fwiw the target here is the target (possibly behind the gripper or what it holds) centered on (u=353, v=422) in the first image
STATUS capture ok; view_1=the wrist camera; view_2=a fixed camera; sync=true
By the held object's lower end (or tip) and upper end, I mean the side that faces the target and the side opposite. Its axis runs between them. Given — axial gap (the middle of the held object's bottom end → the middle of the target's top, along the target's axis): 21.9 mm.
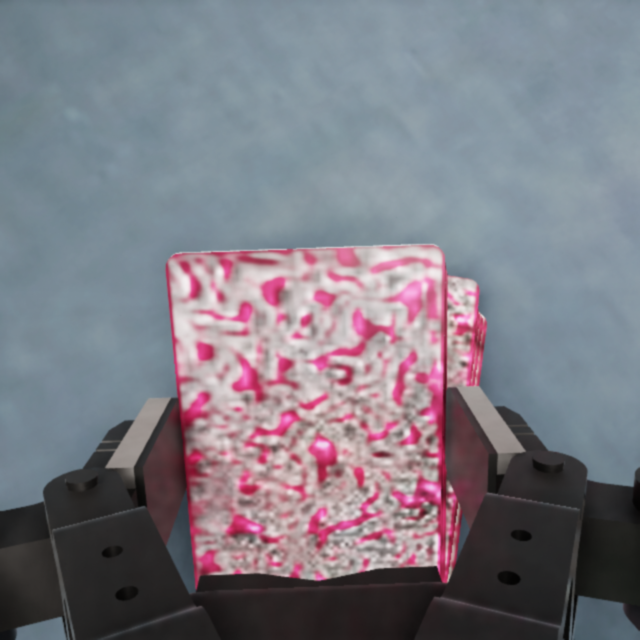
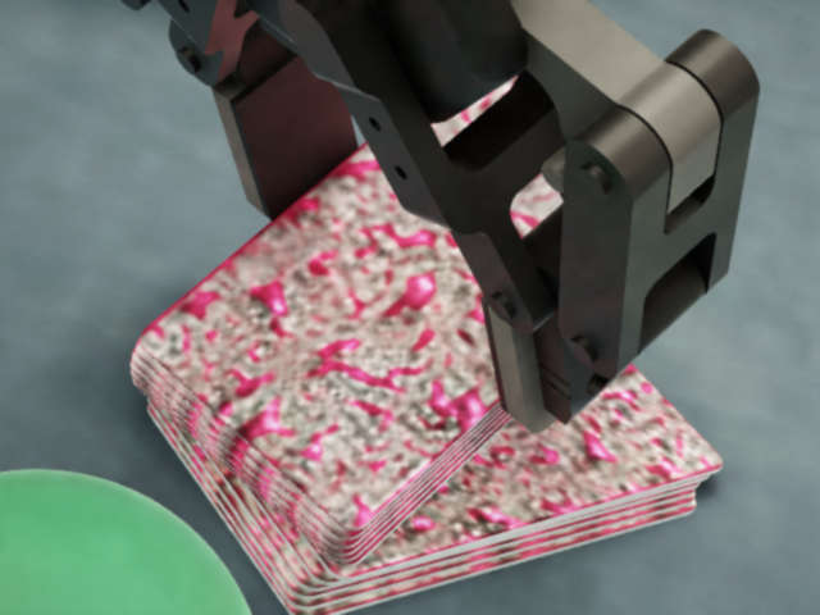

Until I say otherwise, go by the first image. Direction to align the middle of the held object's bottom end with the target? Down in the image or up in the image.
up
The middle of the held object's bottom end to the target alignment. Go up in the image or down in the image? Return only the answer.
up
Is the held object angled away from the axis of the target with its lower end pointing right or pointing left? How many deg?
left, 1°
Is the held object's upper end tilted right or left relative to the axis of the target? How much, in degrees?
right, 1°
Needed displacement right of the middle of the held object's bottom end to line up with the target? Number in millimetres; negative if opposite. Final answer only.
9.2
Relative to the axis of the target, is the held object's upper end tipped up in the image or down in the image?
down
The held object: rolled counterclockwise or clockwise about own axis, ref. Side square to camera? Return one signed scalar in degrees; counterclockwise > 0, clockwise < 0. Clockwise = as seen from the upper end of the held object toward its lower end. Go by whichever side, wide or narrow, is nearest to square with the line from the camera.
1
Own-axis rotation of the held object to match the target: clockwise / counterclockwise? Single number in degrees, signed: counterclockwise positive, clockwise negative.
-13
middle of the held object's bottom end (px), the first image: (319, 449)
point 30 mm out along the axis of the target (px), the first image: (360, 412)
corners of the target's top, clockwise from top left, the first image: (275, 246), (484, 280), (442, 622), (209, 579)
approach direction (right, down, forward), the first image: [0.00, 0.23, 0.97]
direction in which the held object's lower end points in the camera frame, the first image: [-0.02, -0.27, 0.96]
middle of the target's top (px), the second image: (450, 417)
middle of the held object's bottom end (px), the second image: (412, 308)
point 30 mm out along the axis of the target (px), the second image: (489, 289)
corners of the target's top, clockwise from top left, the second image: (158, 363), (554, 279), (733, 468), (323, 586)
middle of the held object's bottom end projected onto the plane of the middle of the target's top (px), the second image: (386, 401)
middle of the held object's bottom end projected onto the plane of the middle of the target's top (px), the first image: (319, 453)
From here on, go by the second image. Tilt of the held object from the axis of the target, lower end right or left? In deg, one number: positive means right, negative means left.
16
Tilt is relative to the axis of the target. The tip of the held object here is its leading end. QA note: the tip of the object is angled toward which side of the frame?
Right
